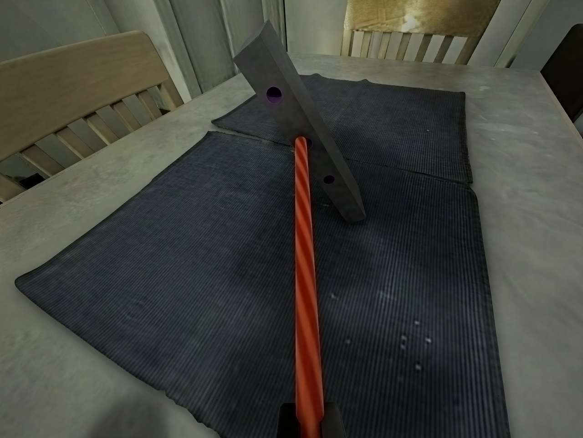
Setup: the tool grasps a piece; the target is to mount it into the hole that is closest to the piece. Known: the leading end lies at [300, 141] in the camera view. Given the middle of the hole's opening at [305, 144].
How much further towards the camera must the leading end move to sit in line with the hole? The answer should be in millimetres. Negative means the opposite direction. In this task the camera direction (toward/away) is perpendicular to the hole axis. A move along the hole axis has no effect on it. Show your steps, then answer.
Leading end at [300, 141], hole at [305, 144]
Gap along the axis ≈ 7.4 mm
Pushed straight in, it lands at [300, 136]
Its miss has a component of 8.0 px nearer to the camera
Scale that way ≈ 1.14 px/mm
Offset = 8.0 / 1.14 = 7.0 mm
Final answer: -7.0

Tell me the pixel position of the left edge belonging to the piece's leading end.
[295, 141]

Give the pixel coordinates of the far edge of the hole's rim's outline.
[305, 149]

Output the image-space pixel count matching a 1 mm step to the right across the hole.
1.2

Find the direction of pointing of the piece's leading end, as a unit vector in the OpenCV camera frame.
[0.01, -0.76, 0.64]

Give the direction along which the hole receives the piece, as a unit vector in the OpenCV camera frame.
[0.03, -0.77, 0.64]
